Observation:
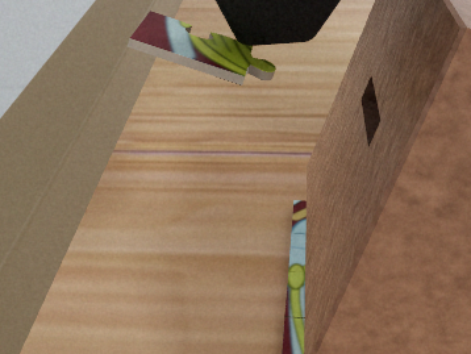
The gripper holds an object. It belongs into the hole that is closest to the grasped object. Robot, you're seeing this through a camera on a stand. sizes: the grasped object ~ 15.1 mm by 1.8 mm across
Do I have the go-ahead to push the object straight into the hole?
Not yet. Move the object 4.7 mm nearer to the camera. Then guide it straight in.
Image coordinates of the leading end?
(274, 73)
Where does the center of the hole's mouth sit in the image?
(370, 108)
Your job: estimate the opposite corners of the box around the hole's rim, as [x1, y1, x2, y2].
[361, 74, 380, 147]
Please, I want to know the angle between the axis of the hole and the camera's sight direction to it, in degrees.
77.3°
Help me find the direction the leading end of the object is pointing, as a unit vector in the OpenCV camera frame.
[0.95, 0.32, 0.03]
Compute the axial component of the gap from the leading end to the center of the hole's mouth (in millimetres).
17.1 mm
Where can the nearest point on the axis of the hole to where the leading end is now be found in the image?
(275, 76)
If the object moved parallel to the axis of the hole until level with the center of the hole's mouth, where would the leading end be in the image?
(365, 104)
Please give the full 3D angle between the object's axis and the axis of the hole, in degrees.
0.7°
